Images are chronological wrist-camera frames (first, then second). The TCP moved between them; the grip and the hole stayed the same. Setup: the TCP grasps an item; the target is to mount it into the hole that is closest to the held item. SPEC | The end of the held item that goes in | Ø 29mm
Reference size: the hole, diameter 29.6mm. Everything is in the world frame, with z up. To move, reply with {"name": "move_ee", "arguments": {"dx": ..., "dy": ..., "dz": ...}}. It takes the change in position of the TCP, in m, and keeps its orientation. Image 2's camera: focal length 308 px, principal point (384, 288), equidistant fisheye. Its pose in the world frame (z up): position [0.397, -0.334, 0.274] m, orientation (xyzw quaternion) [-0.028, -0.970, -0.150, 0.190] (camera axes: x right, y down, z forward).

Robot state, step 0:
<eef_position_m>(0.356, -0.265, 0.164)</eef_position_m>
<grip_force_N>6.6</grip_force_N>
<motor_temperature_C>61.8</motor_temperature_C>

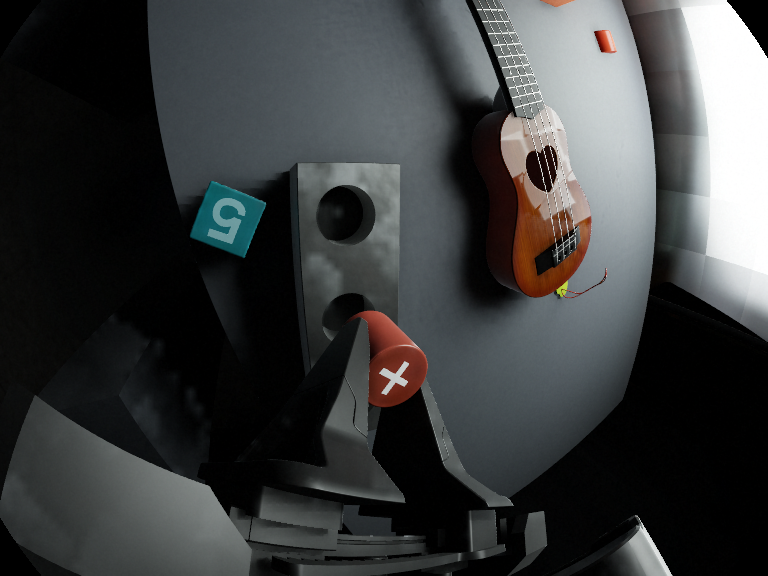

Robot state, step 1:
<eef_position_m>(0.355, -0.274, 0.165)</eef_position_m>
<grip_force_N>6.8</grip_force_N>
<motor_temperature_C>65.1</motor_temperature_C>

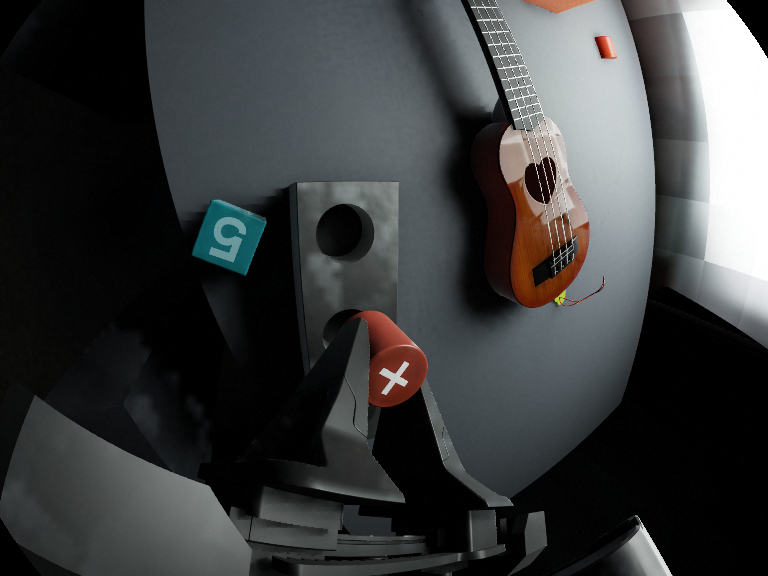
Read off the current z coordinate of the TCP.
0.165 m
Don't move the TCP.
{"name": "move_ee", "arguments": {"dx": 0.000, "dy": 0.000, "dz": 0.000}}
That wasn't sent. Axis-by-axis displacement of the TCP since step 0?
(-0.001, -0.009, 0.001)
